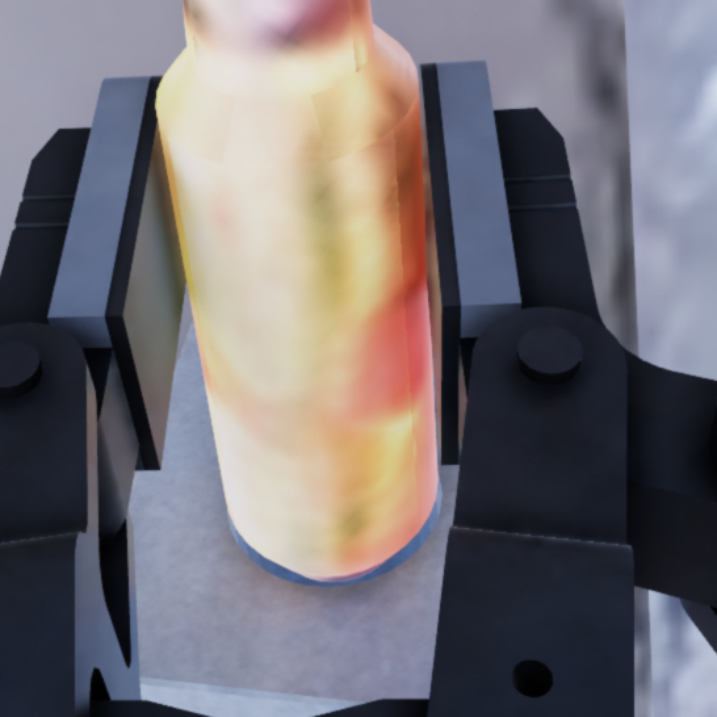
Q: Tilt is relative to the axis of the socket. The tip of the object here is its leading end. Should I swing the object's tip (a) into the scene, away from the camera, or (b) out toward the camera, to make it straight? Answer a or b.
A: b
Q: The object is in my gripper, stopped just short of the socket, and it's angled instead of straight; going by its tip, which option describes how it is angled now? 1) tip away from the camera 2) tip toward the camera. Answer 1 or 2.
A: 1
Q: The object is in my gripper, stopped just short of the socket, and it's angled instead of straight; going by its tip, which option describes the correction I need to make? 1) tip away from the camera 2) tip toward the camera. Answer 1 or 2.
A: 2
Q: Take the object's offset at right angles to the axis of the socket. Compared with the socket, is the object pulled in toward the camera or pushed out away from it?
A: Pulled in
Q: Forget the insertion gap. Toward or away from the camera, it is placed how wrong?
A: Too much toward the camera
